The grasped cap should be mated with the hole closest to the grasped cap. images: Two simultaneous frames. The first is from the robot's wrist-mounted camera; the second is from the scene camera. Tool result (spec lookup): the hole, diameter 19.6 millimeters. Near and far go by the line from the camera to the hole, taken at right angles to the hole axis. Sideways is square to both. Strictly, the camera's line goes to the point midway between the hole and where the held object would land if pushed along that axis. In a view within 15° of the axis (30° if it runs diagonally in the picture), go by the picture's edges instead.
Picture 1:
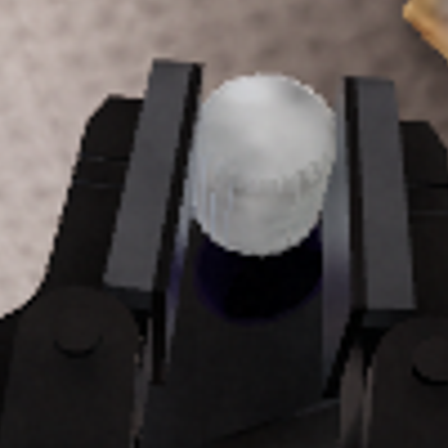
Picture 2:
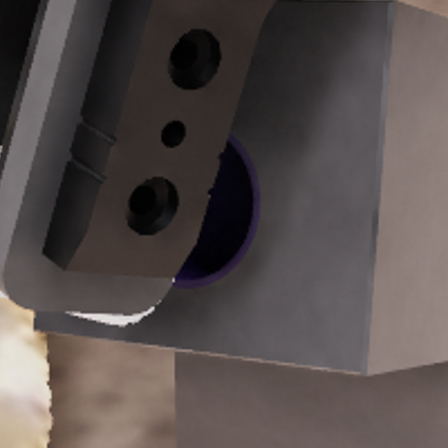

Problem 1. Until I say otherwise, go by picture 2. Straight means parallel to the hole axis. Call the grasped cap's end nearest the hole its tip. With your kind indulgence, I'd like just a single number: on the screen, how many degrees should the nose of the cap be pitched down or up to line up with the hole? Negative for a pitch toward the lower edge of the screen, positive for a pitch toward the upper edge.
+13°
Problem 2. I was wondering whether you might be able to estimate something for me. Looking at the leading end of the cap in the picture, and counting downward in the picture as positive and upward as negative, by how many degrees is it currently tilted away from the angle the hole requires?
+13°
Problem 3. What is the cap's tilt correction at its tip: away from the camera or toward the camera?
The tip needs 18° away from the camera.
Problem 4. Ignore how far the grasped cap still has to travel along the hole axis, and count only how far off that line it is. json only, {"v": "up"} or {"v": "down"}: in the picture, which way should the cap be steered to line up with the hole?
{"v": "up"}
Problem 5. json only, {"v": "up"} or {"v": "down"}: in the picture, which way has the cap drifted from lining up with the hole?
{"v": "down"}
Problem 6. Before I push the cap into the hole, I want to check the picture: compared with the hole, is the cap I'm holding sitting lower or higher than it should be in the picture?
lower
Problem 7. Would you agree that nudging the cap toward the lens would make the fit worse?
No
